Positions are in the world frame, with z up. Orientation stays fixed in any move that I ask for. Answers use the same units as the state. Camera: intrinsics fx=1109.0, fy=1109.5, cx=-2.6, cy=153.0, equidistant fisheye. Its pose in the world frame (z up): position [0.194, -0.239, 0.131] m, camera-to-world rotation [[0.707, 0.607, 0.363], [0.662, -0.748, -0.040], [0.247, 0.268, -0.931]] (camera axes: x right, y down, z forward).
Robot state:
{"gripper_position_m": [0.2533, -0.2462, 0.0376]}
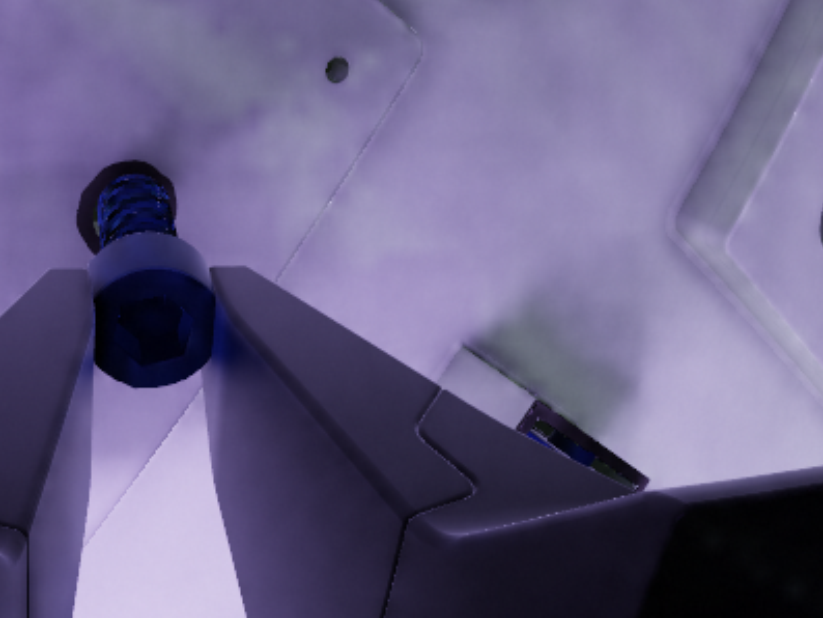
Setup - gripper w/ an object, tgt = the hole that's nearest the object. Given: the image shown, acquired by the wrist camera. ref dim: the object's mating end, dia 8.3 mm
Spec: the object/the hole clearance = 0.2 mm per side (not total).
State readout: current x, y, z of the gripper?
[0.2533, -0.2462, 0.0376]

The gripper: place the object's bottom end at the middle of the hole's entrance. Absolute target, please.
[0.2558, -0.2473, 0.0333]

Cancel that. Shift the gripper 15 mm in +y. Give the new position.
[0.2533, -0.2312, 0.0376]
